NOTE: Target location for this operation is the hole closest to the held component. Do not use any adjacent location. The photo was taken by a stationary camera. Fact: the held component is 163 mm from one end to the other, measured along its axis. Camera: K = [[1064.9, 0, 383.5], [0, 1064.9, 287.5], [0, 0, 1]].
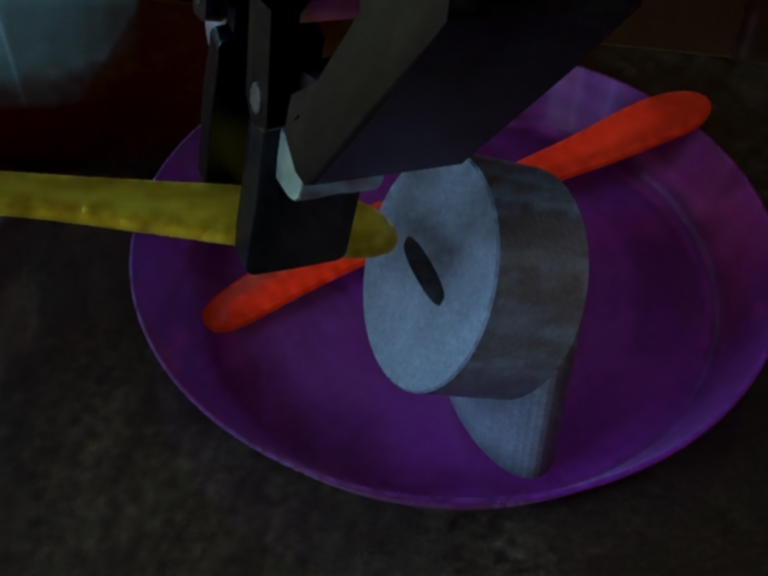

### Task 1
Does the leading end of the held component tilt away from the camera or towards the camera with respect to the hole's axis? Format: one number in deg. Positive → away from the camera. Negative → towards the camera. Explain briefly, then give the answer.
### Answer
Leading end at (392, 228)
50 mm back along its center line: (177, 213)
If it were straight, that would be at (177, 193)
The difference has a component of 2.1 px towards the camera
At about 1.66 px/mm, that's 2.1 / 1.66 = 1.3 mm
Its tail end leans asin(1.3 / 50) = 1° that way, so its leading end points away from the camera
Final answer: 1

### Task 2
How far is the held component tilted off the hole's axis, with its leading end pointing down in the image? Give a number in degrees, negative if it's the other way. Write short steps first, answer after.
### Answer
Leading end at (392, 228)
50 mm back along its center line: (177, 213)
If it were straight, that would be at (177, 193)
The difference has a component of 20.1 px down in the image
At about 5.06 px/mm, that's 20.1 / 5.06 = 4.0 mm
Its tail end leans asin(4.0 / 50) = 5° that way, so its leading end points up in the image
Final answer: -5

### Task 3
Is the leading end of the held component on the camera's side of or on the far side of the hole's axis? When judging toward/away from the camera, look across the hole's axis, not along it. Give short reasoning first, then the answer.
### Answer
Leading end at (392, 228), hole at (423, 269)
Gap along the axis ≈ 13.2 mm
Pushed straight in, it lands at (442, 237)
Its miss has a component of 13.6 px towards the camera
Scale that way ≈ 2.33 px/mm
Offset = 13.6 / 2.33 = 5.8 mm
Final answer: camera's side

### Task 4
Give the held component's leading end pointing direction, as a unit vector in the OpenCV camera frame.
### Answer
[0.85, 0.03, 0.52]

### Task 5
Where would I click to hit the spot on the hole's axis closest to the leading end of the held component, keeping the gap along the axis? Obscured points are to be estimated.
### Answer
(374, 262)

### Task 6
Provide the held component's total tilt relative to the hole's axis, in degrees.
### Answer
5 degrees
